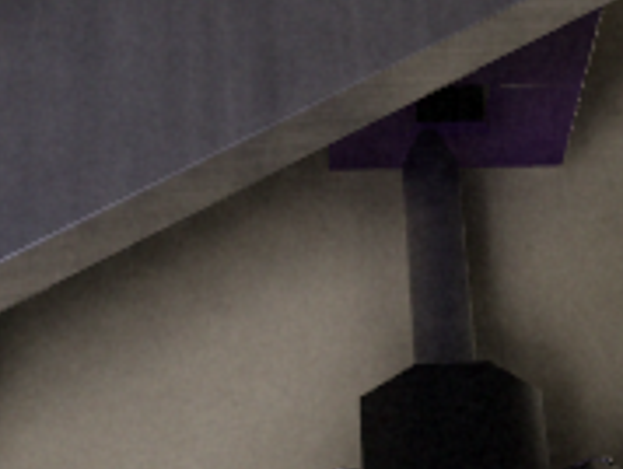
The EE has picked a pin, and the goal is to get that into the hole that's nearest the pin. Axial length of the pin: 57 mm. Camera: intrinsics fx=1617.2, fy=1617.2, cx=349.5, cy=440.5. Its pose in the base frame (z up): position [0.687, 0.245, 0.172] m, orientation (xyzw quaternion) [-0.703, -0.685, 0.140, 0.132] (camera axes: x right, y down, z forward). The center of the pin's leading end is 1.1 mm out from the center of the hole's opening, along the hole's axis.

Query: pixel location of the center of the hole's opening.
(452, 108)
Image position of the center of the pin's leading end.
(427, 134)
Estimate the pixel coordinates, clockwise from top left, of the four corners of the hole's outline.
(417, 89), (490, 87), (485, 127), (416, 129)
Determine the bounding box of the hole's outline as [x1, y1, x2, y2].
[416, 87, 490, 129]
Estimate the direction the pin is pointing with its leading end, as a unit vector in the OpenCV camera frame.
[-0.03, -0.84, 0.54]
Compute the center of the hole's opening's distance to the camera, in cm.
14.4 cm
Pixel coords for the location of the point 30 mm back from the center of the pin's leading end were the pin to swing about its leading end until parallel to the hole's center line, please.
(441, 452)
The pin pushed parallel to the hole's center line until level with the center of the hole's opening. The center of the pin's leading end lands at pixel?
(426, 123)
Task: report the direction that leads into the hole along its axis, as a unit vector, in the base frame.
[-1.00, 0.00, 0.02]
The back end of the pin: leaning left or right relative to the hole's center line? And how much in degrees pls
Right, 1 deg
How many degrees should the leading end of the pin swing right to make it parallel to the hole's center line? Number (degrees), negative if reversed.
1
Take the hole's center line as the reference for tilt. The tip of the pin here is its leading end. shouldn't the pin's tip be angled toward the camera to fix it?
yes
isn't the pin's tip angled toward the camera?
no
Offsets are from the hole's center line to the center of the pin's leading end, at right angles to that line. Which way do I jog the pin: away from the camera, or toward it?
toward
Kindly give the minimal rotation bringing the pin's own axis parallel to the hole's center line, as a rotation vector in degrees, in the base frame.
[0, 11, -1]
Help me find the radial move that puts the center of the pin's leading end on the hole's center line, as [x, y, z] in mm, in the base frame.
[0.0, 2.2, 2.3]
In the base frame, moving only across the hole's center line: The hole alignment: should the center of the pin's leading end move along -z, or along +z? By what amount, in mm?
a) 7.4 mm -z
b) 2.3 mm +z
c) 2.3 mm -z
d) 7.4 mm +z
b
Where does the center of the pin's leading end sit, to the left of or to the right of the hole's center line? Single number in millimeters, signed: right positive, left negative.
-2.3
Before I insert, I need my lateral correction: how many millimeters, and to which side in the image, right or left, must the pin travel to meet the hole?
2.3 mm, right
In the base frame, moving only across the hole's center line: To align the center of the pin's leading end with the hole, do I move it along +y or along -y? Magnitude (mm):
+y, 2.2 mm
